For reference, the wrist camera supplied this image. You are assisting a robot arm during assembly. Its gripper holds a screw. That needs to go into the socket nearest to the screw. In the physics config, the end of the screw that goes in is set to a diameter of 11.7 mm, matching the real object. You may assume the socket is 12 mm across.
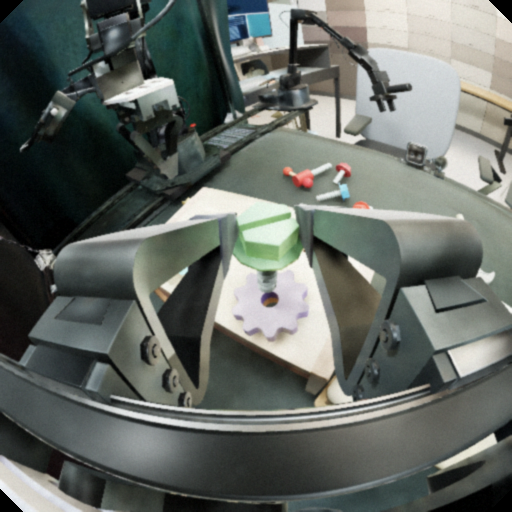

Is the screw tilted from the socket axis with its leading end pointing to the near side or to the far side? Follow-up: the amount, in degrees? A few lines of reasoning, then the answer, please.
If it were straight, the screw would be seen about 32° from end-on
It's seen about 28° from end-on
Its top leans 32 - 28 = 4° to the near side, so its leading end points to the far side
Answer: 4° to the far side
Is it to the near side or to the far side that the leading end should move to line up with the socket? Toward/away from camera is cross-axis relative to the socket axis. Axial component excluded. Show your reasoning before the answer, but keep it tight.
Leading end at (266, 285), socket at (269, 299)
Gap along the axis ≈ 12.0 mm
Pushed straight in, it lands at (268, 295)
Its miss has a component of 4.3 px to the far side
Scale that way ≈ 1.3 px/mm
Offset = 4.3 / 1.3 = 3.3 mm
Answer: near side
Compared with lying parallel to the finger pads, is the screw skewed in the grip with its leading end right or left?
left
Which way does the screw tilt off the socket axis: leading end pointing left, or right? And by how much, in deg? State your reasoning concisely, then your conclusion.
Leading end at (266, 285)
50 mm back along its center line: (266, 233)
If it were straight, that would be at (250, 229)
The difference has a component of 13.8 px right
At about 2.18 px/mm, that's 13.8 / 2.18 = 6.3 mm
Its top leans asin(6.3 / 50) = 7° that way, so its leading end points left
Answer: 7° left
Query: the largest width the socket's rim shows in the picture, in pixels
18
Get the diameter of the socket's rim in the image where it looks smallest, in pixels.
16
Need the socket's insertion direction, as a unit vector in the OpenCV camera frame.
[0.18, 0.62, 0.77]
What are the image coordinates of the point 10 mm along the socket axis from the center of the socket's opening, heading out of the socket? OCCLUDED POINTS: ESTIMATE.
(267, 291)
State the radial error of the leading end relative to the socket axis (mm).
3.3
